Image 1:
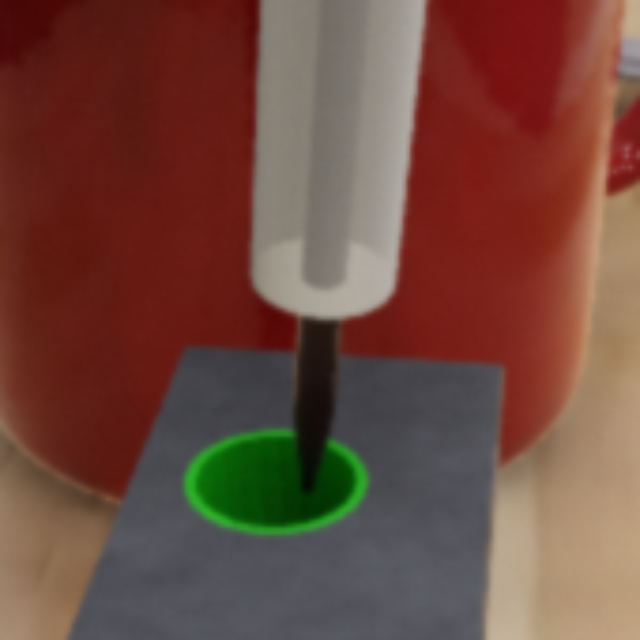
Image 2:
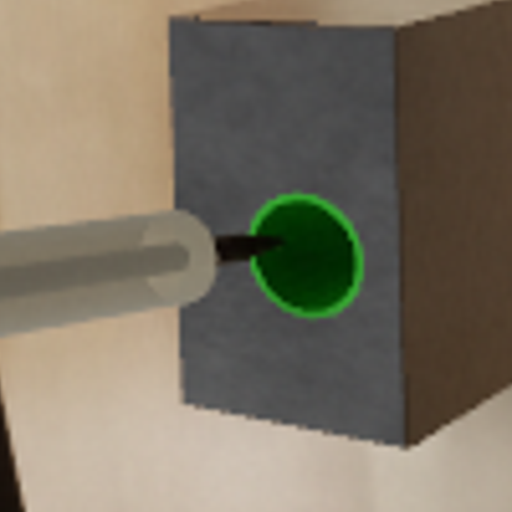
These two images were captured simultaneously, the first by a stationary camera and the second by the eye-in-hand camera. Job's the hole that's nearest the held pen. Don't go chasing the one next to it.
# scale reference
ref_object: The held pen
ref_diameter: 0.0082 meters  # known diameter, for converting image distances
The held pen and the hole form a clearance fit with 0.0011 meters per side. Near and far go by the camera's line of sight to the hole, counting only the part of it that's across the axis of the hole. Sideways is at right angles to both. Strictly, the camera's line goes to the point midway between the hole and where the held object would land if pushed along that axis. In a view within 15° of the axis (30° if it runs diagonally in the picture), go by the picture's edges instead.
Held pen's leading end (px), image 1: x=307, y=489
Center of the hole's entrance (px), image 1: x=275, y=479
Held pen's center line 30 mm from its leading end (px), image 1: x=341, y=44
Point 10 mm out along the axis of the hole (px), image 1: x=272, y=342
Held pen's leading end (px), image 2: x=281, y=241
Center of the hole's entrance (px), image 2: x=304, y=255
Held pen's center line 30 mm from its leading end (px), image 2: x=75, y=272
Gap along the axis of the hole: 0 mm
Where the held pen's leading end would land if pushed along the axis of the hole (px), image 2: x=282, y=240
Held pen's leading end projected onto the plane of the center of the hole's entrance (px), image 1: x=307, y=492
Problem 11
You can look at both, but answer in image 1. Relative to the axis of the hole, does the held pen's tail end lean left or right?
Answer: Right
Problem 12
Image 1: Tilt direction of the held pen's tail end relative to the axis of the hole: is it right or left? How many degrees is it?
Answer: Right, 4°
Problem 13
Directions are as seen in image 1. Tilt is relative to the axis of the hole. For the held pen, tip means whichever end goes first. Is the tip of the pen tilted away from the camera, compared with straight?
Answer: Yes
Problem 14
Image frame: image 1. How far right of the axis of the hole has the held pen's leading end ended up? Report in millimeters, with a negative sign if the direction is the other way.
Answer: 2
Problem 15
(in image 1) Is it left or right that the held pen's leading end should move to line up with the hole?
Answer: Left
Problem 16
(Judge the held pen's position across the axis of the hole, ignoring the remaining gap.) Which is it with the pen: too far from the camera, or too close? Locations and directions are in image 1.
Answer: Too close to the camera, 1 mm.
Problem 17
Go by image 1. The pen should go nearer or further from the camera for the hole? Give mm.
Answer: Further, 1 mm.
